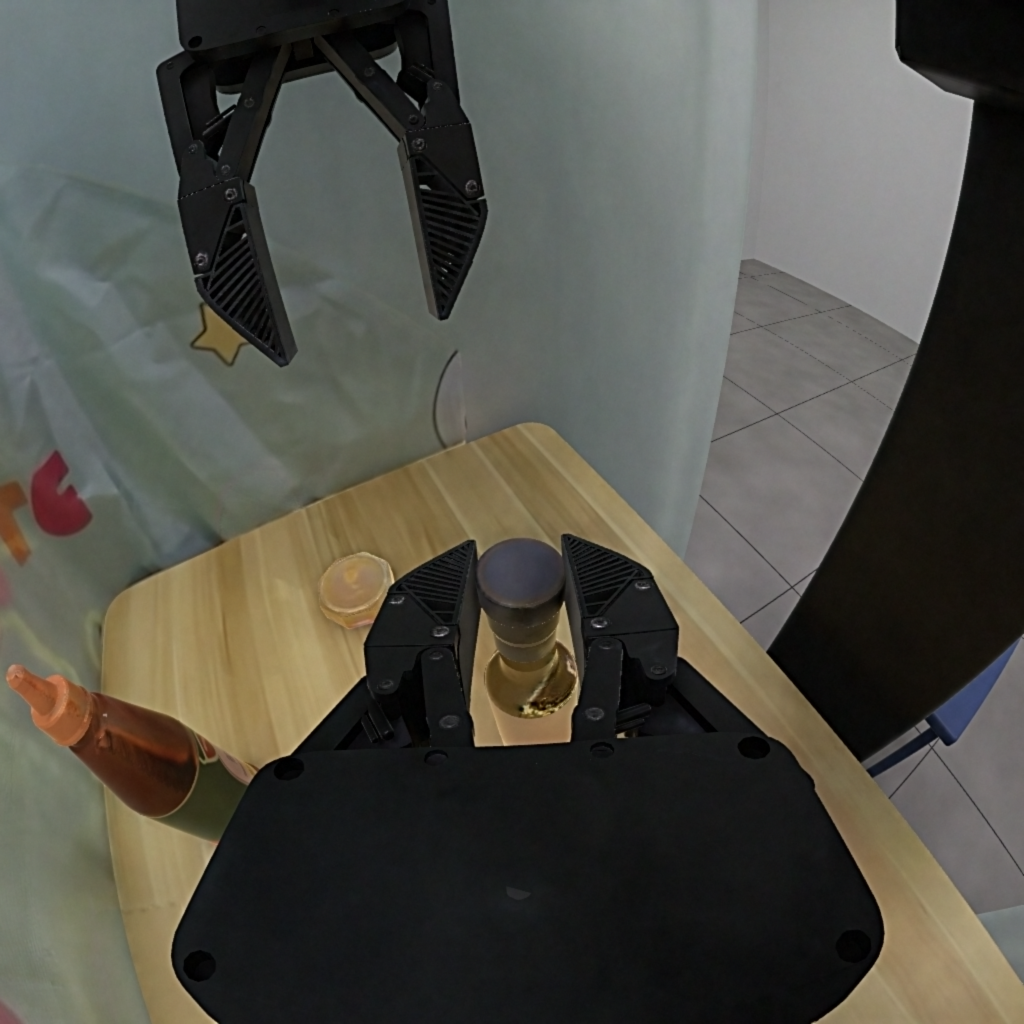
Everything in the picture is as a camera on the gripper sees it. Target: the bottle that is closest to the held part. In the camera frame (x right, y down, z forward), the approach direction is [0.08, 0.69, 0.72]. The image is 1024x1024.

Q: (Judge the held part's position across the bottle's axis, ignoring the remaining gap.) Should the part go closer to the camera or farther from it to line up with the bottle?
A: Closer

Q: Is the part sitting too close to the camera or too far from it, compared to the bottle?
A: Too far

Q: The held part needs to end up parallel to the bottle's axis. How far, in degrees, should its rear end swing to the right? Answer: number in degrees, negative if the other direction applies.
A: -1

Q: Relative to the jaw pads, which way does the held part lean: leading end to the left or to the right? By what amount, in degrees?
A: Right, 1 deg

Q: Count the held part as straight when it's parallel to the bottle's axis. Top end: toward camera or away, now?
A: away
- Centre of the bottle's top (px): (527, 646)
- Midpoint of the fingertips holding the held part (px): (520, 568)
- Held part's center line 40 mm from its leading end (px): (519, 578)
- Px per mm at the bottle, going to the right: 2.3
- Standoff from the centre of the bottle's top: 3.6 mm
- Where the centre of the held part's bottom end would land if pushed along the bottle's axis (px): (525, 640)
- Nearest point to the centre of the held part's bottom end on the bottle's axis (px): (527, 641)
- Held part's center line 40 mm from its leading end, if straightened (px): (518, 581)
